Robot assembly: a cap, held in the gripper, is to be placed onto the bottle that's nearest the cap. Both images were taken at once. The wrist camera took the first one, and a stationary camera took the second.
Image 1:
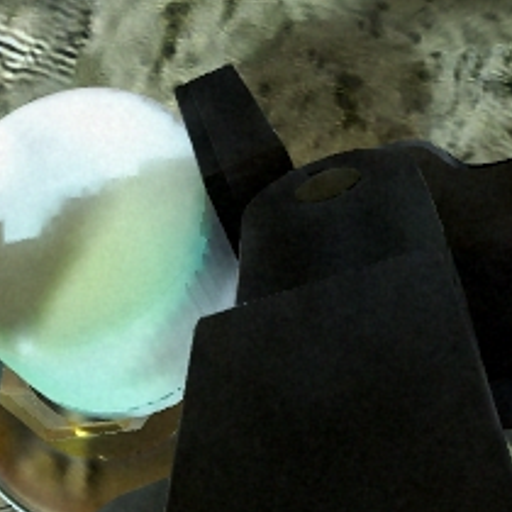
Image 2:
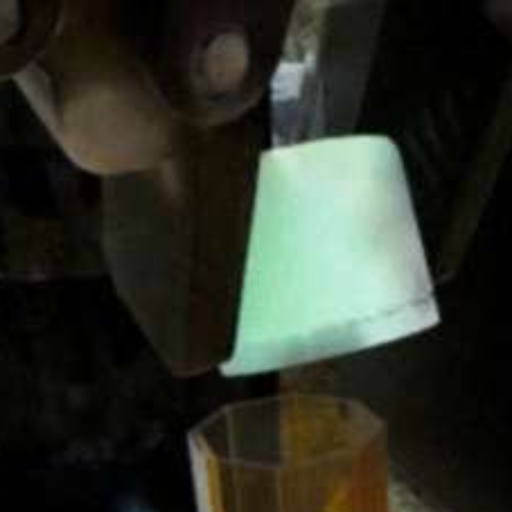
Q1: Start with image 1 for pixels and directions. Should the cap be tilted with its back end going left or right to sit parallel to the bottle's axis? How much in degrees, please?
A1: right, 8.0°
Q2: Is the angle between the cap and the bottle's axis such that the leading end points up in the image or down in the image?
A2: down
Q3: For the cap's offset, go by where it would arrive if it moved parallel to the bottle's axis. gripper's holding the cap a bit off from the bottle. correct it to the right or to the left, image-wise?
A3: to the left
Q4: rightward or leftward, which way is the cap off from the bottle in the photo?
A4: rightward
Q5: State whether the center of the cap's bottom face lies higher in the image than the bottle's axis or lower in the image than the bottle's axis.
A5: higher
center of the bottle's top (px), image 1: (74, 337)
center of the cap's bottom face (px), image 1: (127, 291)
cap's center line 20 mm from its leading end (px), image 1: (82, 224)
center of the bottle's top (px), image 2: (286, 427)
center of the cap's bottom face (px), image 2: (331, 346)
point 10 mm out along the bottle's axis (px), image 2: (281, 356)
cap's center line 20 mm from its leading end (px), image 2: (295, 199)
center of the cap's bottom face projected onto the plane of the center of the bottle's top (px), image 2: (335, 407)
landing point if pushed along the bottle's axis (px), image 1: (134, 300)
